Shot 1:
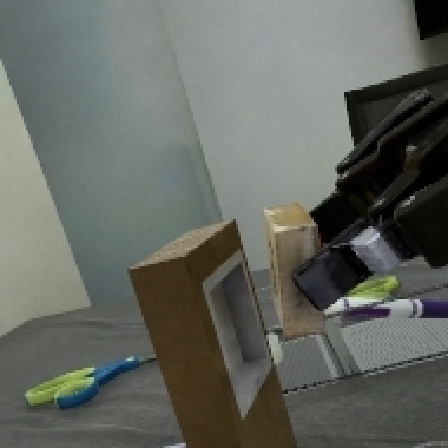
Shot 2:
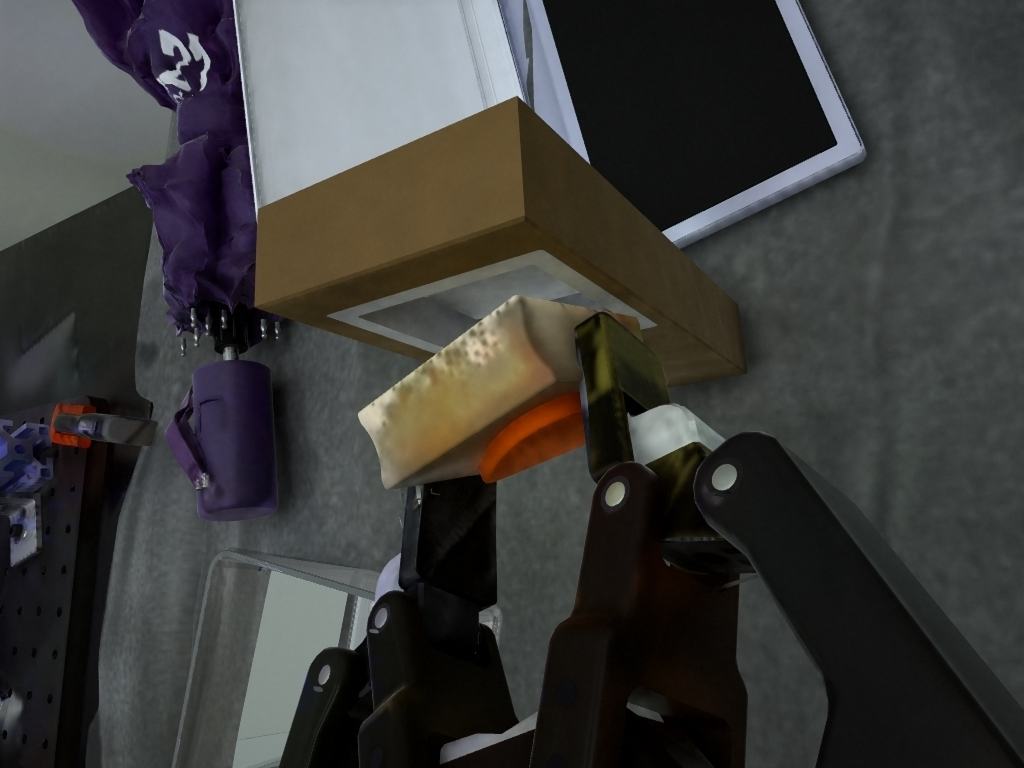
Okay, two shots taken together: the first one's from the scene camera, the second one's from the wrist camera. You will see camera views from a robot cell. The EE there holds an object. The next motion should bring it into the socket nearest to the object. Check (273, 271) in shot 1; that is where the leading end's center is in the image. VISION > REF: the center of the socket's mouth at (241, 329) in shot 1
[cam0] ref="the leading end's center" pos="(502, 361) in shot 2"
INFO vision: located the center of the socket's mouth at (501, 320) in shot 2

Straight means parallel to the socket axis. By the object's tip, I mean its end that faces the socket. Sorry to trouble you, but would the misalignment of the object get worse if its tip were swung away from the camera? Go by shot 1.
No
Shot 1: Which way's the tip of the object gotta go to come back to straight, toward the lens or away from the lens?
Away
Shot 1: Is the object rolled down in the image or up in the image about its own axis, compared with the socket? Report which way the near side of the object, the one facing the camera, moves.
Down
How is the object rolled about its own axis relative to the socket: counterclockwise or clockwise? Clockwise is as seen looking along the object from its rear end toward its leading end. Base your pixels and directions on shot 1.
Counterclockwise
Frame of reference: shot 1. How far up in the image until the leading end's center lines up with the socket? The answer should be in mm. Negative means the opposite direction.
-24.0
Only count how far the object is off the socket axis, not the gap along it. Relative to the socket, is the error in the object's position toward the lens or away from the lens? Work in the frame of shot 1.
Away from the lens
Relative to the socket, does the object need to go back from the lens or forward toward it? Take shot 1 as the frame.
Forward toward the lens, 7.3 mm.
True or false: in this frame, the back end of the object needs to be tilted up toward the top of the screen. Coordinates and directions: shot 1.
True
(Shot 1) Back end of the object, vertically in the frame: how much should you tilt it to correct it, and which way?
2°, up
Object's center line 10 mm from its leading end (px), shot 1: (294, 267)
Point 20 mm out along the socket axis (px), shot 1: (282, 322)
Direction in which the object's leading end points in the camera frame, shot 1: [-0.98, 0.14, 0.10]
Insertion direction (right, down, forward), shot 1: [-0.89, 0.15, 0.43]
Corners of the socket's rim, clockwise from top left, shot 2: (356, 316), (533, 264), (632, 324), (478, 360)
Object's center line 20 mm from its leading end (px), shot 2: (537, 441)
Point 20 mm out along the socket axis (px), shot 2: (504, 394)
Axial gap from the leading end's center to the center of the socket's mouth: 18.4 mm
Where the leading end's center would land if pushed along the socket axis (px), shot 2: (498, 285)
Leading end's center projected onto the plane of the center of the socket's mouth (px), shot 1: (237, 279)
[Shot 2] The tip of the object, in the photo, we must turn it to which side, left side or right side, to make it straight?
right
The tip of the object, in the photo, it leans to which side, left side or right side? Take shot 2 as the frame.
left
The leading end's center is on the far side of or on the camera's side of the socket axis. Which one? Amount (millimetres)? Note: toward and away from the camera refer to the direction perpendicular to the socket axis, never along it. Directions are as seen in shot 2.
Camera's side, 25.1 mm
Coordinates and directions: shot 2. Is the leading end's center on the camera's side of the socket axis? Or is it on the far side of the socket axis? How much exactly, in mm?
Camera's side, 25.1 mm
